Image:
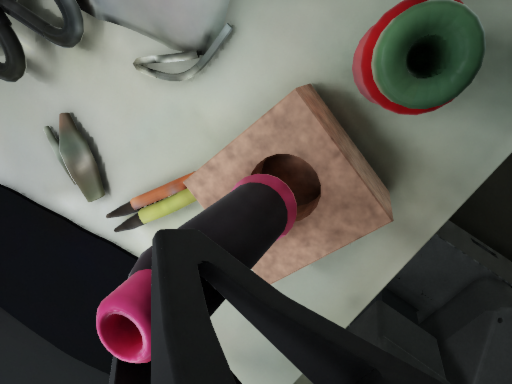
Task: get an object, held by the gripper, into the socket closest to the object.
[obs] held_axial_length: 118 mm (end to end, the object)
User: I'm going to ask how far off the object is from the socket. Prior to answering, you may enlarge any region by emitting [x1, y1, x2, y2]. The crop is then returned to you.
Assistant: [70, 60, 380, 370]
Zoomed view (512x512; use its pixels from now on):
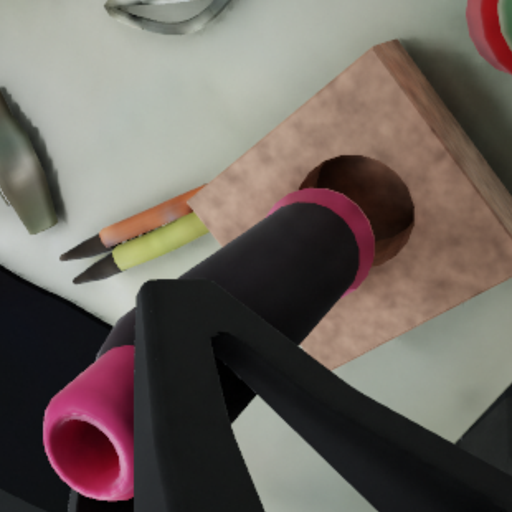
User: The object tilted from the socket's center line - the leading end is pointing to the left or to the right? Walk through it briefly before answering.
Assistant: Leading end at [318, 243]
50 mm back along its center line: [258, 297]
If it were straight, that would be at [263, 315]
The difference has a component of 5.3 px to the left
At about 3.58 px/mm, that's 5.3 / 3.58 = 1.5 mm
Its back end leans asin(1.5 / 50) = 2° that way, so its leading end points to the right
=> Right
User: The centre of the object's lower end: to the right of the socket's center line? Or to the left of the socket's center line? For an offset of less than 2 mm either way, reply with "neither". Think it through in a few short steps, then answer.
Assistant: Leading end at [318, 243], socket at [352, 214]
Gap along the axis ≈ 3.9 mm
Pushed straight in, it lands at [321, 239]
Its miss has a component of 30.6 px to the left
Scale that way ≈ 2.83 px/mm
Offset = 30.6 / 2.83 = 10.8 mm
=> Left
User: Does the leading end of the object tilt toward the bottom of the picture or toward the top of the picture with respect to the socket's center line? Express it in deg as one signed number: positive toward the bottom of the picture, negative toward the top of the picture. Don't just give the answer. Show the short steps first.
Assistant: Leading end at [318, 243]
50 mm back along its center line: [258, 297]
If it were straight, that would be at [263, 315]
The difference has a component of 16.6 px toward the top of the picture
At about 3.34 px/mm, that's 16.6 / 3.34 = 5.0 mm
Its back end leans asin(5.0 / 50) = 6° that way, so its leading end points toward the bottom of the picture
=> 6
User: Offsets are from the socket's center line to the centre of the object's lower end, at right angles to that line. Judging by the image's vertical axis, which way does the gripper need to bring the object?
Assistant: Up
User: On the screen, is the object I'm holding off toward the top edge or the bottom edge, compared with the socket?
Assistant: bottom
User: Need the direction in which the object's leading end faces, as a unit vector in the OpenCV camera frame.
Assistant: [0.33, -0.24, 0.91]
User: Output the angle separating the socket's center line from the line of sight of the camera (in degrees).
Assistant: 24
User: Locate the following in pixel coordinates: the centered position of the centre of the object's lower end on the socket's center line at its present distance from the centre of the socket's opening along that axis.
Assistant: [350, 217]
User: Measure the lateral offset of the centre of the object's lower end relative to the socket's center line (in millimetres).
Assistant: 15.2
